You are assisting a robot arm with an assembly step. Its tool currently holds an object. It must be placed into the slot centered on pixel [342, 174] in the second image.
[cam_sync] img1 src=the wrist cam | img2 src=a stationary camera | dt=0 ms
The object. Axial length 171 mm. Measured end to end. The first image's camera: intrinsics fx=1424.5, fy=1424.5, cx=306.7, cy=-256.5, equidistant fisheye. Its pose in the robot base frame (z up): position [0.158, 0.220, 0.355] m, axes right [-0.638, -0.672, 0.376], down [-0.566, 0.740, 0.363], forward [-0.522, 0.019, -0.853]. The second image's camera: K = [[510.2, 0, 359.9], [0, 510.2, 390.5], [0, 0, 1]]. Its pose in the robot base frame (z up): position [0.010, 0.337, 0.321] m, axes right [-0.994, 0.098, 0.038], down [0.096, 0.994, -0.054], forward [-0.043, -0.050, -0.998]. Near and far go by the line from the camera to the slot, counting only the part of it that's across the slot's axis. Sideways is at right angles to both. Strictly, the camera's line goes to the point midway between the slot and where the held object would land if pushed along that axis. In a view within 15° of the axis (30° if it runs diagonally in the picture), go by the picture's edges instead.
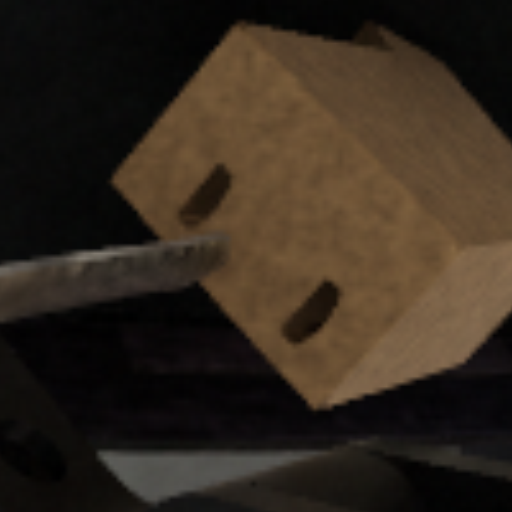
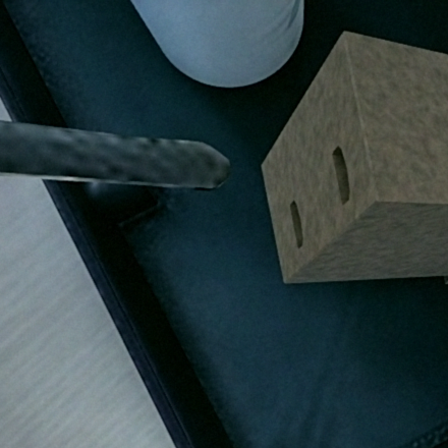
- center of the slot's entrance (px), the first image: (313, 315)
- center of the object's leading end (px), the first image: (221, 258)
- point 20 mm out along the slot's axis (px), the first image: (247, 326)
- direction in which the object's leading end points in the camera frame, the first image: [0.41, 0.22, 0.88]
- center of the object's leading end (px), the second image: (228, 167)
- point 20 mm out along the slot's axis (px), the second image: (251, 168)
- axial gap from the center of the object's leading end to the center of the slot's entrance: 21 mm
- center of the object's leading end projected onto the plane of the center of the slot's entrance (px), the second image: (320, 174)
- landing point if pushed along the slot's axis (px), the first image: (293, 252)

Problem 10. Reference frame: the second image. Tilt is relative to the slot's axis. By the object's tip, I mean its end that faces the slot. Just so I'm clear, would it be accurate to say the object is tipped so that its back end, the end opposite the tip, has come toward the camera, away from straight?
Yes

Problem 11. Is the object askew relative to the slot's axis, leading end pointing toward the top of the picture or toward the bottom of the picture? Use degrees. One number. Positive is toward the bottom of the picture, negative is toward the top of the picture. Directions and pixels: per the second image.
2

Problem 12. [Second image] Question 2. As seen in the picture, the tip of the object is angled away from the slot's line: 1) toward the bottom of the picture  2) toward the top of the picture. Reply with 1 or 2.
1

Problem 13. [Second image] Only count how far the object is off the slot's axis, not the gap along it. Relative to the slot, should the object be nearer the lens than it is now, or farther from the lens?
Nearer

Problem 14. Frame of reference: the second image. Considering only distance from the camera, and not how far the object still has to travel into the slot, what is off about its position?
It is too far from the camera

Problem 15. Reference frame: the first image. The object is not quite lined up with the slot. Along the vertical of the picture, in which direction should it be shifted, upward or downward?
Downward
